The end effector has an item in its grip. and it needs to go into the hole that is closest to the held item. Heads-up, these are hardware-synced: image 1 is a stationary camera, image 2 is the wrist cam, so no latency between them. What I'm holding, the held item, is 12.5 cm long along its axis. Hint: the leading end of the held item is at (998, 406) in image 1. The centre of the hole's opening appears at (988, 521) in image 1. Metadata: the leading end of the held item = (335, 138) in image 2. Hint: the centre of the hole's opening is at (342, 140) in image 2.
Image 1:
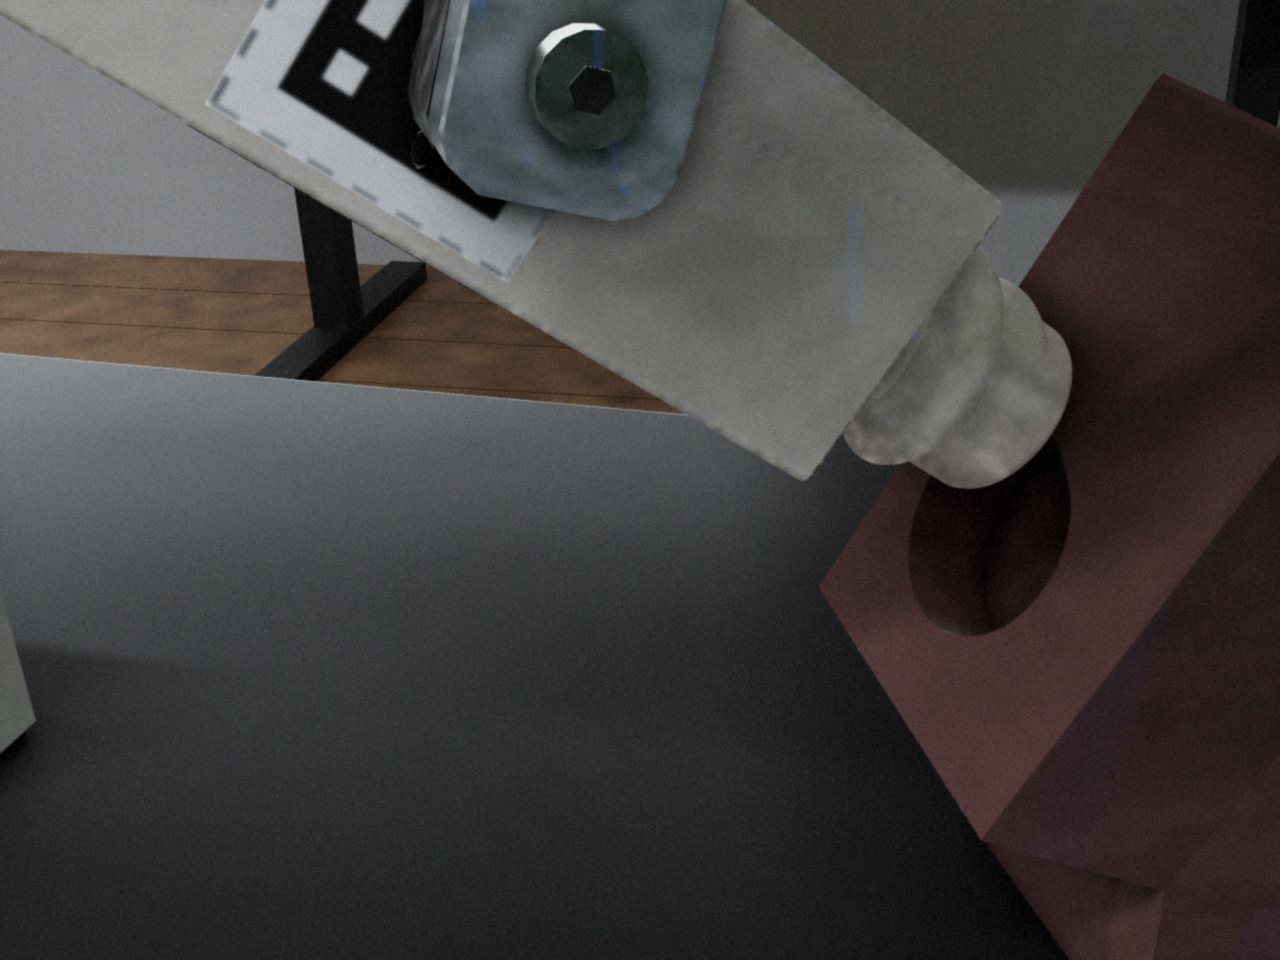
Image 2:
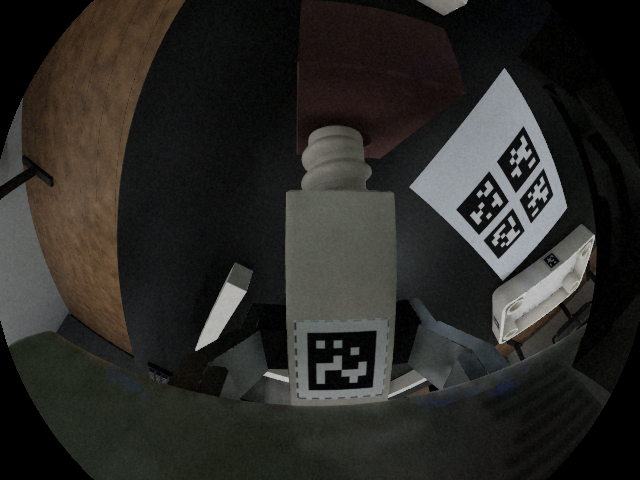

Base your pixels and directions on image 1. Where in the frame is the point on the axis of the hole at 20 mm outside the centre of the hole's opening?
(849, 464)
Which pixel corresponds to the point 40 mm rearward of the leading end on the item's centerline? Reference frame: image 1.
(727, 223)
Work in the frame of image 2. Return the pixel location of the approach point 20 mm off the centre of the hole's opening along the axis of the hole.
(343, 184)
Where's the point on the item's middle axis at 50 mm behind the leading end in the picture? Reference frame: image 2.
(338, 274)
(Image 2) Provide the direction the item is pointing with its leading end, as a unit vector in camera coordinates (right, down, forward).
[-0.01, -1.00, 0.07]
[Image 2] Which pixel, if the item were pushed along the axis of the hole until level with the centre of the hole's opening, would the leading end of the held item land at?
(335, 129)
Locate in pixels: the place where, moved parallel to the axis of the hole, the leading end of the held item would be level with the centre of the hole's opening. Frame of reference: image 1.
(1023, 418)
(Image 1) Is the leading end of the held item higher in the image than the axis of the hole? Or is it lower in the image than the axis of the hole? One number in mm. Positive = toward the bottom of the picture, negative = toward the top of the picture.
-12.0
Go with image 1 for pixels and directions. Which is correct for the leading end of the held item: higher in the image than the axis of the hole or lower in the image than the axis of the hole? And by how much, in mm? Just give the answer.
Higher, 12.0 mm
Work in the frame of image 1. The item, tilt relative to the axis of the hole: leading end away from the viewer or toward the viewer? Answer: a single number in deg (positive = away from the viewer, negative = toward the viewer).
1
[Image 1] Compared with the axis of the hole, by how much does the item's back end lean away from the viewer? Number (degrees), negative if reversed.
-1
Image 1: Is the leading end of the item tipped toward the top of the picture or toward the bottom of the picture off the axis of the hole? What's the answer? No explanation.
Down
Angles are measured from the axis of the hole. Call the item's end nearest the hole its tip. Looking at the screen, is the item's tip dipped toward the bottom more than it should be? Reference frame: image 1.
Yes
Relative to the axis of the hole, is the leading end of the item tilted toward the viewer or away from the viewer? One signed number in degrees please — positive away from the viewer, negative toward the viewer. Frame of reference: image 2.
7
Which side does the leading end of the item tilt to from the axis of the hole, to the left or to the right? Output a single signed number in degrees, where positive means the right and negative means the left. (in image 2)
-1
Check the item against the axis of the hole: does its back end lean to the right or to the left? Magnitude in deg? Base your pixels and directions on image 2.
Right, 1°
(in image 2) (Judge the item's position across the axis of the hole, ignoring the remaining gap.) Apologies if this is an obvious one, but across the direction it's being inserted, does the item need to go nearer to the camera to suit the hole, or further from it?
further
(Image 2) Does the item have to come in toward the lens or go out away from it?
out
